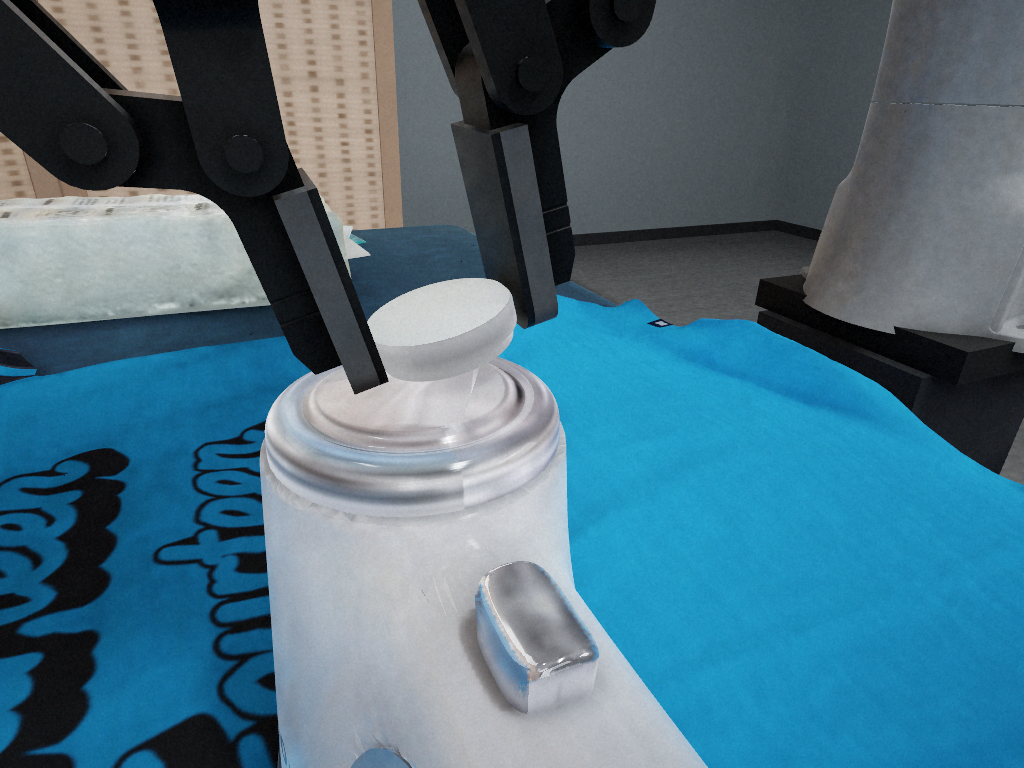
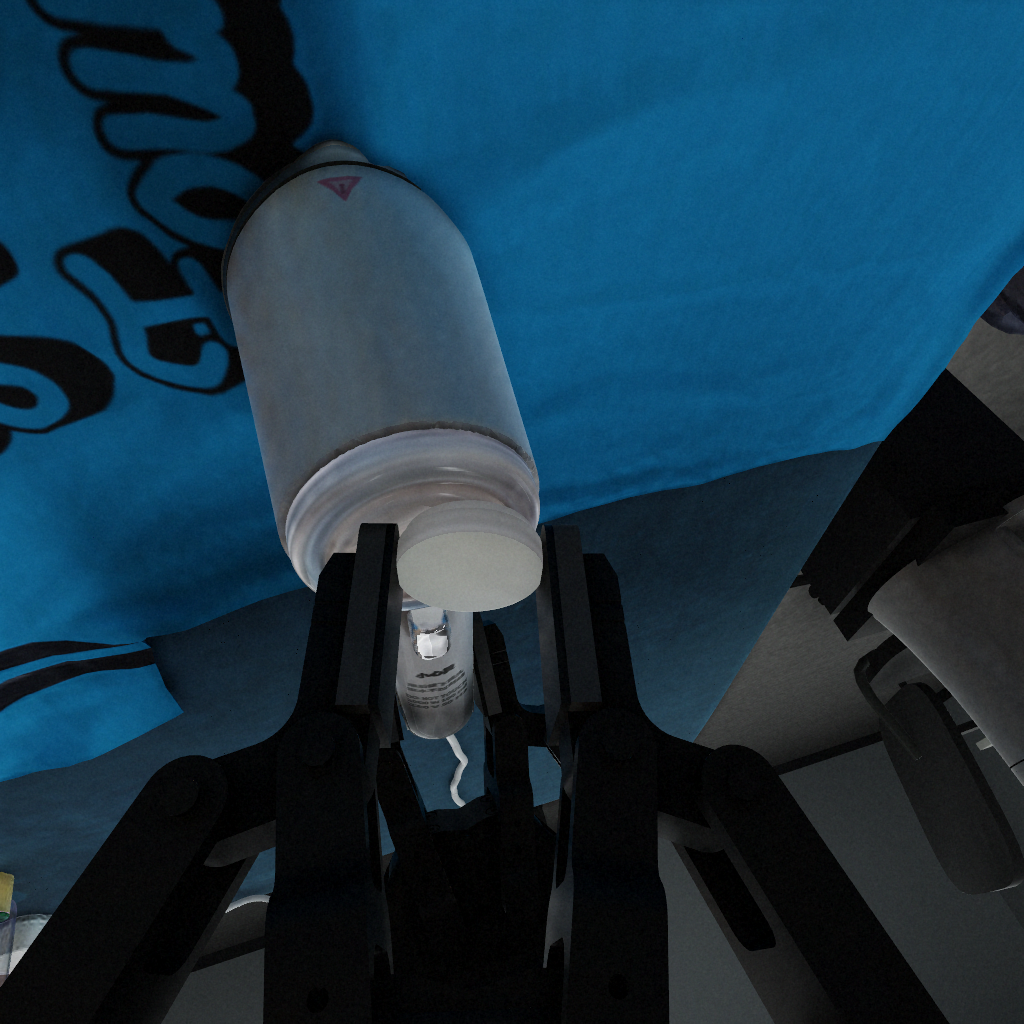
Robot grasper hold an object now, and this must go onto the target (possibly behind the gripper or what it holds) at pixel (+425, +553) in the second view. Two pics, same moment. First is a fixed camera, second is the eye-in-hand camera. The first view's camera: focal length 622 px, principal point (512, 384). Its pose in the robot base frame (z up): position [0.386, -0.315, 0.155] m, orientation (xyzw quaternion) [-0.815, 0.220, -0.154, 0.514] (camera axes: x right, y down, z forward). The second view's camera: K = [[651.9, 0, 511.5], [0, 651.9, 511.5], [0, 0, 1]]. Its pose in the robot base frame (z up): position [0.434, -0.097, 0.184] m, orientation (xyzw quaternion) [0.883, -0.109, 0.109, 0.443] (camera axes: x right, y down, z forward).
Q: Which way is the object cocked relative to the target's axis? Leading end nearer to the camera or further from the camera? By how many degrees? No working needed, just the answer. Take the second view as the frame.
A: further, 2°
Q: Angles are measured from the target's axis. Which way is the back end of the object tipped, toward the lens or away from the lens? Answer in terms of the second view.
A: Toward the lens
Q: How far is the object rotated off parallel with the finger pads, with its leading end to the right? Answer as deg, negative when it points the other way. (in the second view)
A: 0
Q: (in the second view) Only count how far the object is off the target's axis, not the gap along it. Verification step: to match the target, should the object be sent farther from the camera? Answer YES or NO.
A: YES
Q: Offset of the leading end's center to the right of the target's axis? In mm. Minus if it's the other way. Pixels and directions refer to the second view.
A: 9.8
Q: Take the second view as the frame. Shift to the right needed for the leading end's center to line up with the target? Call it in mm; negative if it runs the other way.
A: -9.8
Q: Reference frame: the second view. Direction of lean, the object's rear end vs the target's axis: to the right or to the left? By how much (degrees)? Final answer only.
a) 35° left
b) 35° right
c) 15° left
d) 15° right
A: c
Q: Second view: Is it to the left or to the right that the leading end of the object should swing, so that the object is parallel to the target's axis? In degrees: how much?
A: left, 15°
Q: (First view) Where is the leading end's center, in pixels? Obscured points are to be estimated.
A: (448, 345)
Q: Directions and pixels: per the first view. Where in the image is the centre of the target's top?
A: (416, 387)
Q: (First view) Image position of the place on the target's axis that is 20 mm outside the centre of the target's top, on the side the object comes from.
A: (411, 286)
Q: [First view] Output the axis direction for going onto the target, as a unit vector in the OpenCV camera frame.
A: [-0.02, 0.90, 0.42]
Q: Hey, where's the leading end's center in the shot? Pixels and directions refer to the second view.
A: (470, 541)
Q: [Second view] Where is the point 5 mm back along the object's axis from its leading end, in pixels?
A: (470, 561)
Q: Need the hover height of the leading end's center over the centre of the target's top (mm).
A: 4.6 mm
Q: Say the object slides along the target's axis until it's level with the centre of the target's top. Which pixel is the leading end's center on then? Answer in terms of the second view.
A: (464, 524)
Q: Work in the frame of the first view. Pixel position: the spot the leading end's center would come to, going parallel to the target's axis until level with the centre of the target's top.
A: (448, 366)
